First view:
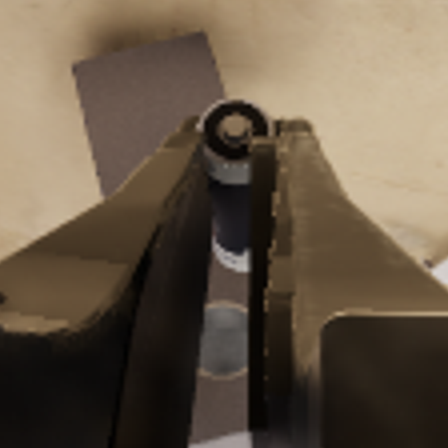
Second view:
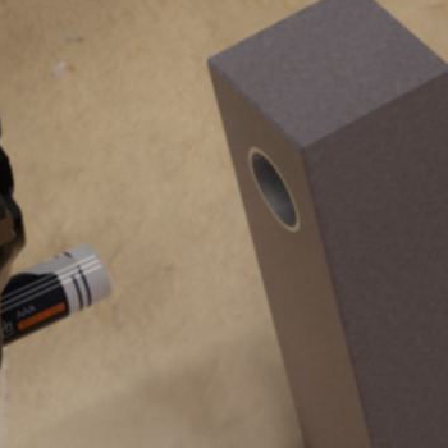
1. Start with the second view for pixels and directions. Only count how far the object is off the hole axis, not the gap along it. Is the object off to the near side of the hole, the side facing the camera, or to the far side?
far
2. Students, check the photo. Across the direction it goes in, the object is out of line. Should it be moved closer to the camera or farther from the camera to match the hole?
Closer
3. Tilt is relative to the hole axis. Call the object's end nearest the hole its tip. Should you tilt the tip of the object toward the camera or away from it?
toward
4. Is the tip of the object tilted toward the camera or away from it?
away
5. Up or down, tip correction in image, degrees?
Up 3°
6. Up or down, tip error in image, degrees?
Down 3°
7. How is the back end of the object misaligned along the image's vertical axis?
Tilted up
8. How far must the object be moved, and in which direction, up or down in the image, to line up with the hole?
2 mm down
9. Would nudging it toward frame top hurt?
Yes
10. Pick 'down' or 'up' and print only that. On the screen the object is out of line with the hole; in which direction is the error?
up
